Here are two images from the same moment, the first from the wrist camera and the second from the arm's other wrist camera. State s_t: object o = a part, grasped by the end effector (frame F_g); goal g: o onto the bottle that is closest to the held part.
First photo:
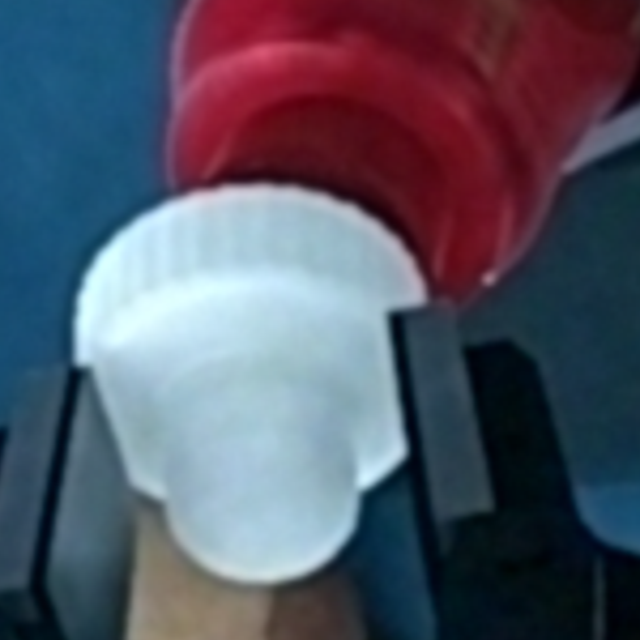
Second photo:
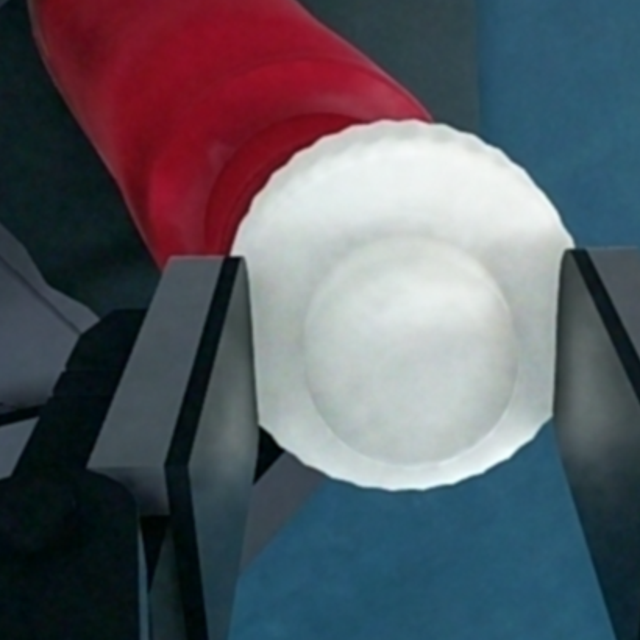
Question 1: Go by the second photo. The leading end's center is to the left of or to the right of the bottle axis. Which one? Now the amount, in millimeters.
3 mm right

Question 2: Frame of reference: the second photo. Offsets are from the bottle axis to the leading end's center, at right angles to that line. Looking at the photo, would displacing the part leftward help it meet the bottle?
Yes

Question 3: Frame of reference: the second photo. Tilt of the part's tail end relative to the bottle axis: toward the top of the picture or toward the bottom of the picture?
up

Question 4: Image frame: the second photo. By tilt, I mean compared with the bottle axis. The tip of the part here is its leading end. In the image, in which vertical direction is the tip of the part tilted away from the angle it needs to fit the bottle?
Down

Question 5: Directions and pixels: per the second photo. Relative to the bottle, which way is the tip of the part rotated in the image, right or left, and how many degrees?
Right, 15.5 degrees

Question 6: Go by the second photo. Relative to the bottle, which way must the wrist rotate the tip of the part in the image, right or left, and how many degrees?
Left, 15.5 degrees
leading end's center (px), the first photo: (252, 320)
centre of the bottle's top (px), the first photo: (309, 255)
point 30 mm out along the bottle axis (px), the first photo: (241, 420)
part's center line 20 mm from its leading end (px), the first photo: (259, 453)
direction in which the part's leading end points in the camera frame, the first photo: [-0.06, -0.68, 0.73]
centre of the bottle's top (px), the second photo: (341, 254)
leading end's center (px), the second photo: (400, 292)
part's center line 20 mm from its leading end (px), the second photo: (408, 342)
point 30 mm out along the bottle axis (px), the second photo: (420, 355)
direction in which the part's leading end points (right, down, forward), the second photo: [-0.06, -0.26, 0.96]
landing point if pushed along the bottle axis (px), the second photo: (368, 254)
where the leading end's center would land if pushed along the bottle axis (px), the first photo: (281, 254)
